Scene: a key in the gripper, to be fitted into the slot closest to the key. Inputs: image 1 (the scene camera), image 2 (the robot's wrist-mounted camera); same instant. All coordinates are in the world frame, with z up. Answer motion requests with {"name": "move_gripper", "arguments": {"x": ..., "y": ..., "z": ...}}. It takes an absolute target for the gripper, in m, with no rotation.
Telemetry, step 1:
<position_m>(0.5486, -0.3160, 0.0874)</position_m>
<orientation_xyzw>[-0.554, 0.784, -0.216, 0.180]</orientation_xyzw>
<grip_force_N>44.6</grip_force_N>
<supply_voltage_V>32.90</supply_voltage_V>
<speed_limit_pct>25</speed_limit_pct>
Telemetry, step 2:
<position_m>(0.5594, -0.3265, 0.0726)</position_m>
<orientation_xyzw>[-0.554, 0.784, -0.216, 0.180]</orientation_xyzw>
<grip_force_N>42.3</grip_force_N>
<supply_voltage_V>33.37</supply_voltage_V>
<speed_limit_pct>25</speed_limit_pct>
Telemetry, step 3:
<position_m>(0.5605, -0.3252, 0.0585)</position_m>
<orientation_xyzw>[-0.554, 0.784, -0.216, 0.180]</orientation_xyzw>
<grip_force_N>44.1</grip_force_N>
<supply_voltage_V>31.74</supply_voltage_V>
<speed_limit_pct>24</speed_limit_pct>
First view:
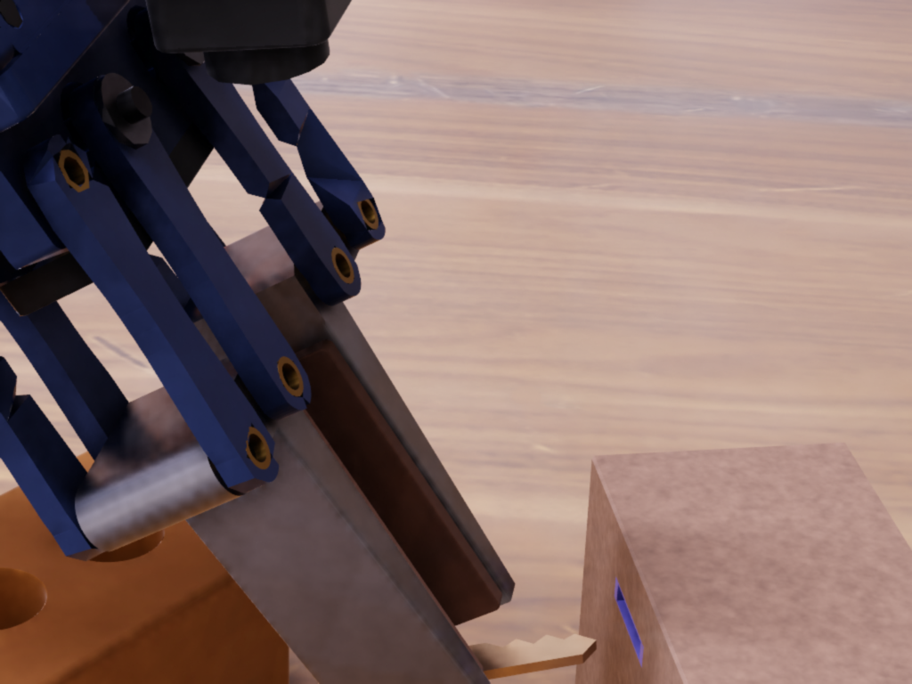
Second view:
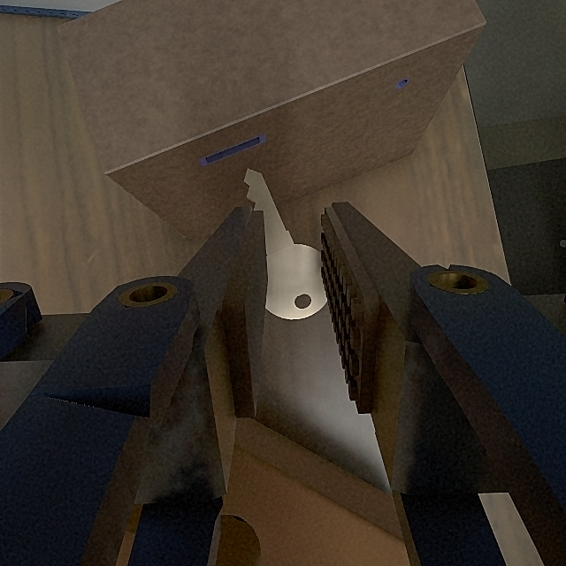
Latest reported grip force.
44.1 N
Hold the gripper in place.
{"name": "move_gripper", "arguments": {"x": 0.5605, "y": -0.3252, "z": 0.0585}}
